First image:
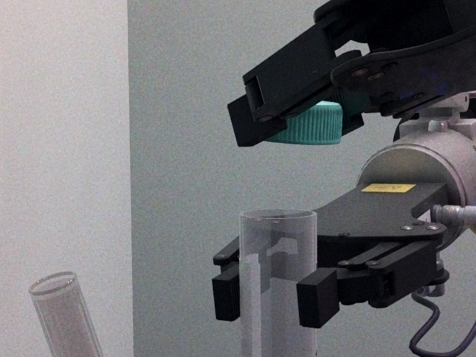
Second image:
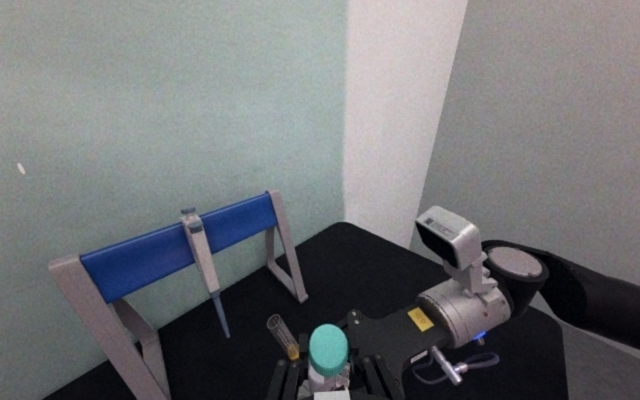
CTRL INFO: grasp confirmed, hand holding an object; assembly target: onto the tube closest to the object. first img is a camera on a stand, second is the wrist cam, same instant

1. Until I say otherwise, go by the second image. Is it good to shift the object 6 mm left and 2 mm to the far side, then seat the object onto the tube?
Not yet. Swing the object's rear end 6° to the far side, pivoting on its bottom. Then make that move, and push it straight on.
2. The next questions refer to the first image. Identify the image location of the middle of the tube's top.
x=277, y=213
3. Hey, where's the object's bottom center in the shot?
x=293, y=139
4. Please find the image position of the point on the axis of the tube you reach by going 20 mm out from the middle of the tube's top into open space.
x=277, y=157
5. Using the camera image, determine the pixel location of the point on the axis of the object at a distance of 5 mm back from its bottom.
x=294, y=125
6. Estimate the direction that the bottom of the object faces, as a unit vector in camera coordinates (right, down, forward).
[-0.06, 0.99, 0.15]
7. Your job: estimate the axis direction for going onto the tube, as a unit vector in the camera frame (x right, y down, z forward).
[0.01, 1.00, 0.08]
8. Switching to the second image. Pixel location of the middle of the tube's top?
x=321, y=364
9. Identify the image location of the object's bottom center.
x=328, y=351
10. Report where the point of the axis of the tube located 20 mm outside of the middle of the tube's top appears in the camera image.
x=321, y=353
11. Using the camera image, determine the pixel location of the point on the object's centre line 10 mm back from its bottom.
x=328, y=346
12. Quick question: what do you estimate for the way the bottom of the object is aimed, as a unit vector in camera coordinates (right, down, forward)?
[0.01, 0.85, 0.53]
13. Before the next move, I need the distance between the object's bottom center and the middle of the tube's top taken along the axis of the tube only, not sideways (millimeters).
27 mm
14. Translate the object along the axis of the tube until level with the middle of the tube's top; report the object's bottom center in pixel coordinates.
x=328, y=367
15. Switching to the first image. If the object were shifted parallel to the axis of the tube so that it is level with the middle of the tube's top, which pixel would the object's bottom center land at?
x=293, y=212
